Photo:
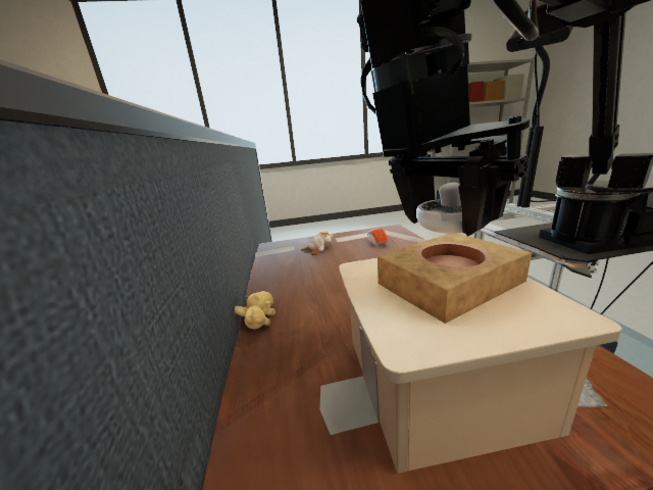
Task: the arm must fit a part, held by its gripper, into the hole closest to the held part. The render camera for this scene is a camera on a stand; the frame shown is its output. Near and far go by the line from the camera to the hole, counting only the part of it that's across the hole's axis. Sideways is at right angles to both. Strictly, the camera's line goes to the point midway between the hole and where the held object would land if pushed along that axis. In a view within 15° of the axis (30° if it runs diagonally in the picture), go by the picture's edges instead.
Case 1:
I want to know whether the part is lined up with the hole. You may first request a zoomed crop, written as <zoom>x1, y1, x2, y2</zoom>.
<zoom>360, 160, 540, 340</zoom>
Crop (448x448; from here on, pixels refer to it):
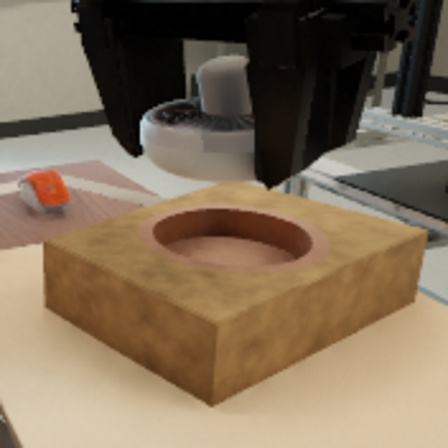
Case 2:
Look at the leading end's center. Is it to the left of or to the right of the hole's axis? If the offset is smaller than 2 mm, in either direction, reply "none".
left
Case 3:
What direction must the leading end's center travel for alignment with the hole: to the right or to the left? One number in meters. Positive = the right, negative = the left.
0.0034
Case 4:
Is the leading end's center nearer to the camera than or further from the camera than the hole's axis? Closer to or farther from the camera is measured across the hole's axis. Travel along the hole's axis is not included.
nearer
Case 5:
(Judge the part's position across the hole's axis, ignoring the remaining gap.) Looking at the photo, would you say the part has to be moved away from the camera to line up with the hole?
Yes
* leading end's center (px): [223, 167]
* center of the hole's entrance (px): [229, 234]
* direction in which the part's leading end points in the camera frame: [0.11, 0.93, 0.35]
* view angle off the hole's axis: 67.5°
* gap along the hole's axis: 0.0276 m
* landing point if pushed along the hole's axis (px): [216, 251]
